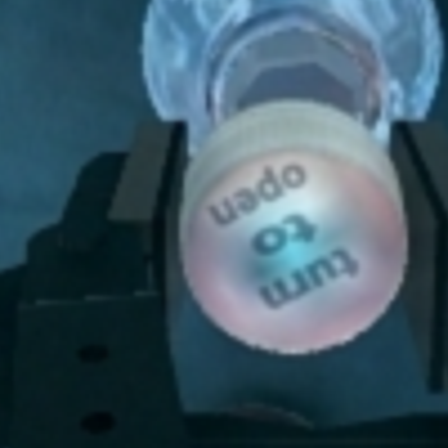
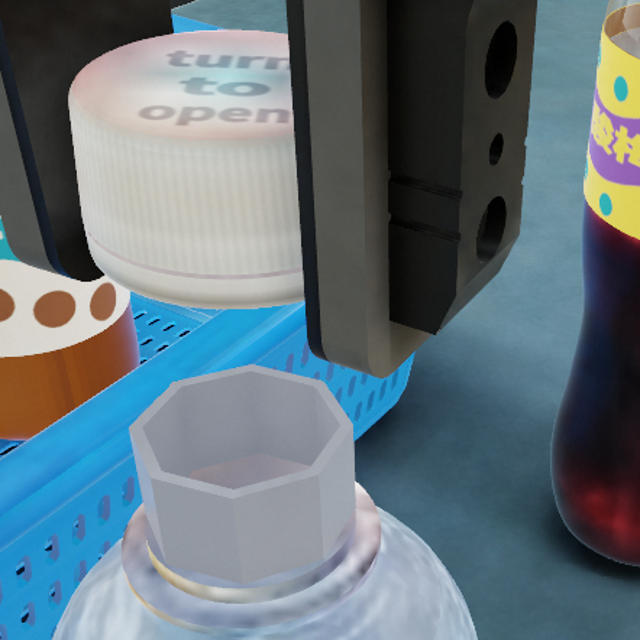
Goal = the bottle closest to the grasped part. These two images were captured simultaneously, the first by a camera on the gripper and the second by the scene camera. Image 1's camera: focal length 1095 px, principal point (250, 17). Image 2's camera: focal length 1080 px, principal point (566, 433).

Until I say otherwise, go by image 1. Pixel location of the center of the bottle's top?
(297, 126)

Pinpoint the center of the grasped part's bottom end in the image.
(290, 201)

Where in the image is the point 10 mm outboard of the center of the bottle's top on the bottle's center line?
(298, 148)

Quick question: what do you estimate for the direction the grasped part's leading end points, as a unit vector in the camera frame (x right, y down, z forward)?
[0.00, -0.23, 0.97]

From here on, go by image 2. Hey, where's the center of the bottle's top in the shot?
(242, 426)

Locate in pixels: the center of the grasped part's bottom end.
(247, 233)

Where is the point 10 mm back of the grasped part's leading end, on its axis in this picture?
(236, 143)

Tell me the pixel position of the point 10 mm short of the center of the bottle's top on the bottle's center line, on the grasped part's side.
(234, 357)

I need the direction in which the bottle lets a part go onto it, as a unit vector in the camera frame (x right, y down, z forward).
[-0.10, 0.78, 0.62]

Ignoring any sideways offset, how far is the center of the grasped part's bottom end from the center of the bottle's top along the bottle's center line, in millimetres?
25.2 mm

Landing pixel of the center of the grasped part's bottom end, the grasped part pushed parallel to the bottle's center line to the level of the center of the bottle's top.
(265, 420)

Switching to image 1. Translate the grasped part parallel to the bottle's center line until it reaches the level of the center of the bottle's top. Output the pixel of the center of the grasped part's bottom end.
(287, 139)

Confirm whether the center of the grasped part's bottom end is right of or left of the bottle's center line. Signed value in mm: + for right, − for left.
-1.8

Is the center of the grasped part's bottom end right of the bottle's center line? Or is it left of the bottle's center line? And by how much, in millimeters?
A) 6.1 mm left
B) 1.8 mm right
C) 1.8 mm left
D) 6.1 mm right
C

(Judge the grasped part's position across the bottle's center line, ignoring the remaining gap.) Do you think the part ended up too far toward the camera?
No

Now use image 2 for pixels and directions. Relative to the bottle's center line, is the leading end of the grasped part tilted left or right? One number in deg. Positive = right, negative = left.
1

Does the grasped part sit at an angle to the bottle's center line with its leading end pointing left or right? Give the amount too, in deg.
1° right

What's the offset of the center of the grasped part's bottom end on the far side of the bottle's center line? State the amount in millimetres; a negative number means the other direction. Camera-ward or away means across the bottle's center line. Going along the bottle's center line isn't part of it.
0.7

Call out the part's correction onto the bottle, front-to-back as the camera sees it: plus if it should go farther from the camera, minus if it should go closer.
-0.7 mm
